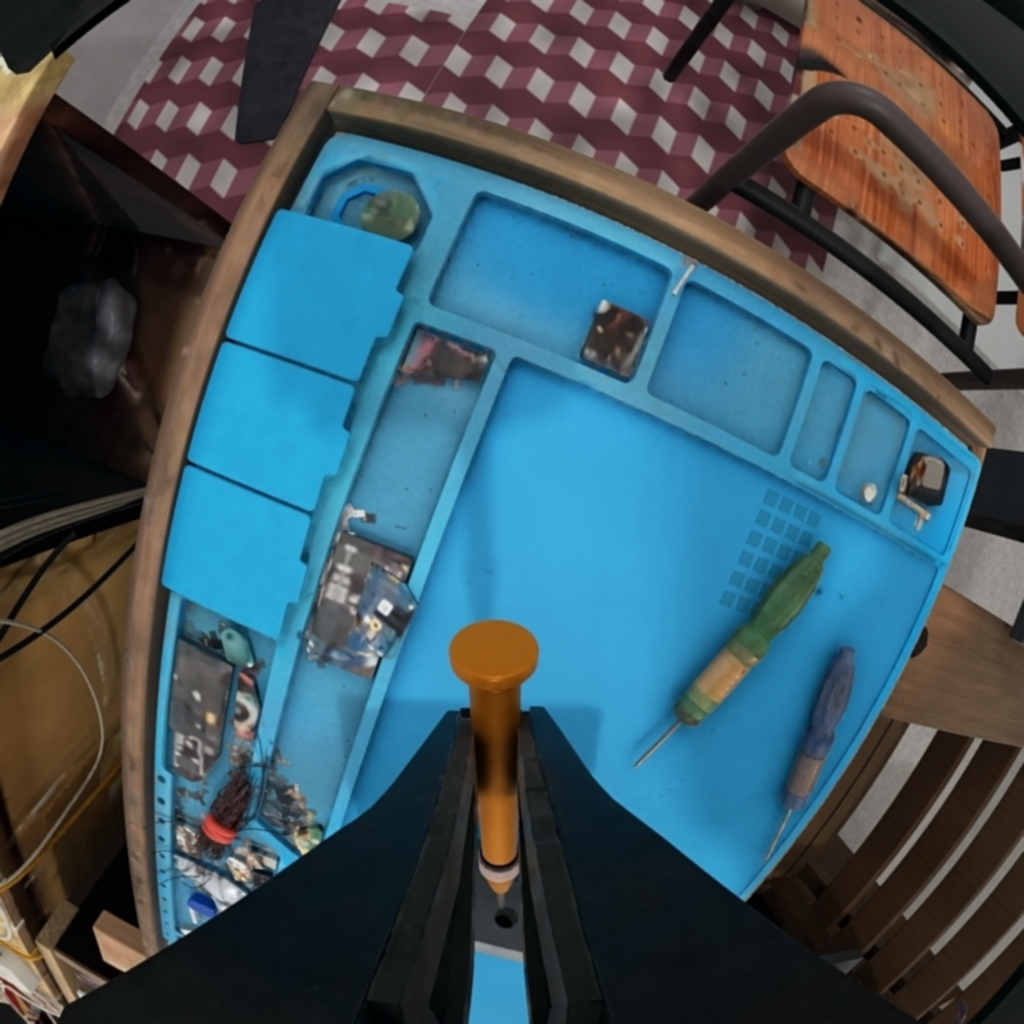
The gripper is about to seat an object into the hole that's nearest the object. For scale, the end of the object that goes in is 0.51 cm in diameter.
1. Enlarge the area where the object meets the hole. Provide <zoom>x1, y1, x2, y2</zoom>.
<zoom>440, 850, 540, 950</zoom>
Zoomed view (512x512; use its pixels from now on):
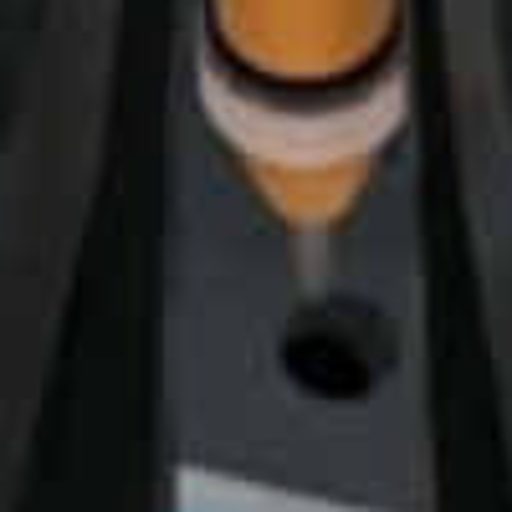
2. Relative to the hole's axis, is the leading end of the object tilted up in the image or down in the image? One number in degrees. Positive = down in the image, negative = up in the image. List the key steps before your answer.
Leading end at (314,293)
30 mm back along its center line: (307,109)
If it were straight, that would be at (361,205)
The difference has a component of 97.4 px up in the image
At about 18.22 px/mm, that's 97.4 / 18.22 = 5.3 mm
Its rear end leans asin(5.3 / 30) = 10° that way, so its leading end points down in the image
Answer: +10
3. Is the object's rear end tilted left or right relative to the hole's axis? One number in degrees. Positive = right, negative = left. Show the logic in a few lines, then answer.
Leading end at (314,293)
30 mm back along its center line: (307,109)
If it were straight, that would be at (361,205)
The difference has a component of 53.0 px left
At about 20.22 px/mm, that's 53.0 / 20.22 = 2.6 mm
Its rear end leans asin(2.6 / 30) = 5° that way, so its leading end points right
Answer: -5
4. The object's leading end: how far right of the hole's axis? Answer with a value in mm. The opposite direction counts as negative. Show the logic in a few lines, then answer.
Leading end at (314,293), hole at (340,346)
Gap along the axis ≈ 4.7 mm
Pushed straight in, it lands at (308,304)
Its miss has a component of 32.1 px left
Scale that way ≈ 16.68 px/mm
Offset = 32.1 / 16.68 = 1.9 mm
Answer: -1.9
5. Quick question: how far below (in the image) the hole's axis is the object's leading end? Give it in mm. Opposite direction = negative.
-2.8
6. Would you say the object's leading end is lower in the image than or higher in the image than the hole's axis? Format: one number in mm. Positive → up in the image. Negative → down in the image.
+2.8
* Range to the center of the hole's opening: 17.6 cm
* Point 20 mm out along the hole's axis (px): (372,299)
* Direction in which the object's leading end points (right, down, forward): [0.00, 0.89, 0.46]
